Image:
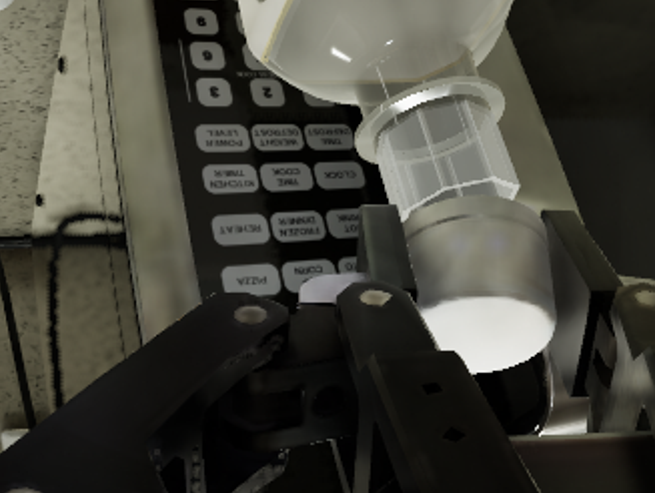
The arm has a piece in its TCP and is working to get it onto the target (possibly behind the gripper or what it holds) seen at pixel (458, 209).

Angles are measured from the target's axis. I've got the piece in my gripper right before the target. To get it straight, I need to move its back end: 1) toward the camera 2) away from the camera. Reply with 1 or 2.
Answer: 2
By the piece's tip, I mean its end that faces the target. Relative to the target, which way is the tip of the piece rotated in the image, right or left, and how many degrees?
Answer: Right, 9 degrees
